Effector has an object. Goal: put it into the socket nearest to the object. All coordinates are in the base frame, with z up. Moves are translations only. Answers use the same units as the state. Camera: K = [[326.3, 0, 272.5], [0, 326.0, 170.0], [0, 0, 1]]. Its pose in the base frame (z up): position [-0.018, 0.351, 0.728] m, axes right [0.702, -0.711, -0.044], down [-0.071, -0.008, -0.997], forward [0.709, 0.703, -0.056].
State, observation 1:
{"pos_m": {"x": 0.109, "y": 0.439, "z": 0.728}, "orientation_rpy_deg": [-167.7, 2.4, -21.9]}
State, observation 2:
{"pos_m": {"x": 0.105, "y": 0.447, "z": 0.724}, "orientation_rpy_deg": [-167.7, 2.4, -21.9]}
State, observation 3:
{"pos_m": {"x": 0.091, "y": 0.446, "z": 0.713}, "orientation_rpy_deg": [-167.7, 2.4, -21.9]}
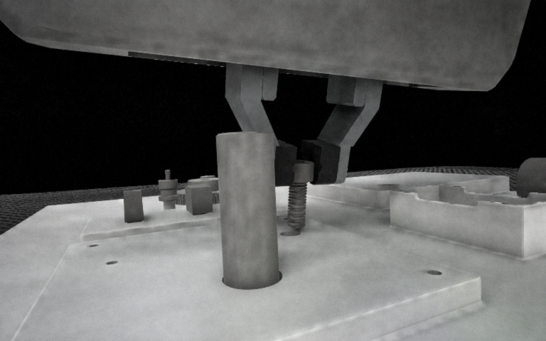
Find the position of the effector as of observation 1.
{"x": 0.109, "y": 0.439, "z": 0.728}

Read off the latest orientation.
[-167.7, 2.4, -21.9]
